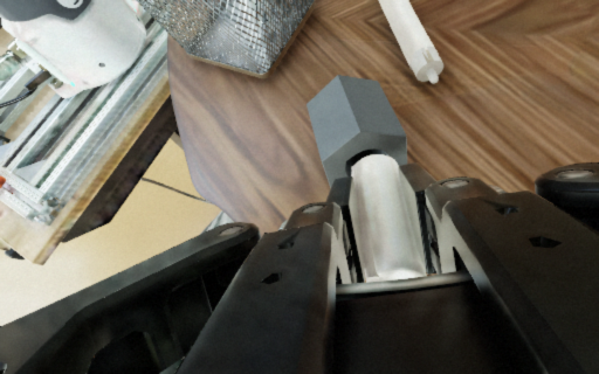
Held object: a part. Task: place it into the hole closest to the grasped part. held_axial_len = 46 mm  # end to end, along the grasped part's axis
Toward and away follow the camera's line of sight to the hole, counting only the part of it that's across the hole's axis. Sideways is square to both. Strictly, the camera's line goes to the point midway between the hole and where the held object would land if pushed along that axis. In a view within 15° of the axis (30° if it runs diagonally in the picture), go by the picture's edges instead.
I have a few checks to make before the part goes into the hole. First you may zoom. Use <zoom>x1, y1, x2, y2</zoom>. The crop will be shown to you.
<zoom>280, 60, 520, 300</zoom>
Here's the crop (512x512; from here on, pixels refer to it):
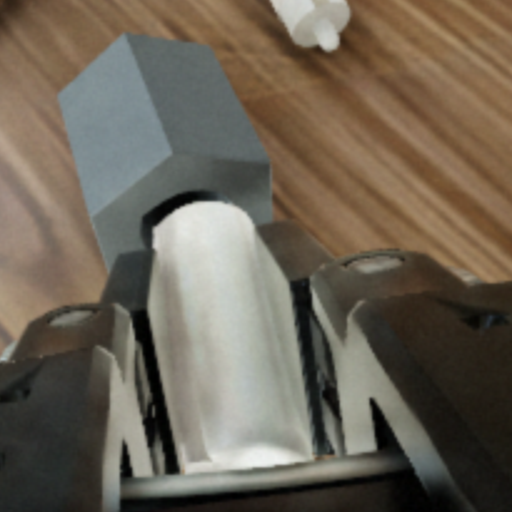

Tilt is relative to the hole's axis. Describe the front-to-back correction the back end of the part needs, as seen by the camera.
Leaning away from the camera

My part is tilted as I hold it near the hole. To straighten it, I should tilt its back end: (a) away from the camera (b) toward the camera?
a

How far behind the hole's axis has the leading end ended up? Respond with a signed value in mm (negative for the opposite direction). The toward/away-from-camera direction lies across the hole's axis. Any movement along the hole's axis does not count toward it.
-10.1

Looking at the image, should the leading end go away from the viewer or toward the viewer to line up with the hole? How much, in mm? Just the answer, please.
away, 10.1 mm

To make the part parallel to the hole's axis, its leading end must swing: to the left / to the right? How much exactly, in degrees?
left, 8°
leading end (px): (200, 233)
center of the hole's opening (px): (185, 224)
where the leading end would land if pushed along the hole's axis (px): (183, 188)
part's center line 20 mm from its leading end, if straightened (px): (236, 323)
